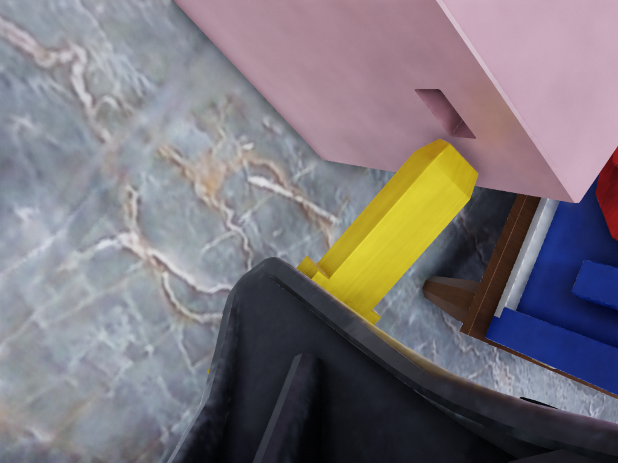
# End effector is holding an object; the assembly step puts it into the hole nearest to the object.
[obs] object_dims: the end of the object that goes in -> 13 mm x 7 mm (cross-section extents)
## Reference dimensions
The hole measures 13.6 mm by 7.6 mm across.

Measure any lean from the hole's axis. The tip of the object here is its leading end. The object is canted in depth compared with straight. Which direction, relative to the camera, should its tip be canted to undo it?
Away from the camera
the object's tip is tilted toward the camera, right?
yes
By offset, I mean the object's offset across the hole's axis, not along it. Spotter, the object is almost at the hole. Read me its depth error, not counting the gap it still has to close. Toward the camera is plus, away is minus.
-3 mm
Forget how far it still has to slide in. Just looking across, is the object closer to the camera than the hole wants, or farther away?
farther away
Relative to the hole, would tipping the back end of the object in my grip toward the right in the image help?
Yes
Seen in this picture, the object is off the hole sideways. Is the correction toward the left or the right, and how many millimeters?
Toward the left, 7 mm
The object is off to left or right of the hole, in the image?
Right
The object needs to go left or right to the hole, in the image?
Left
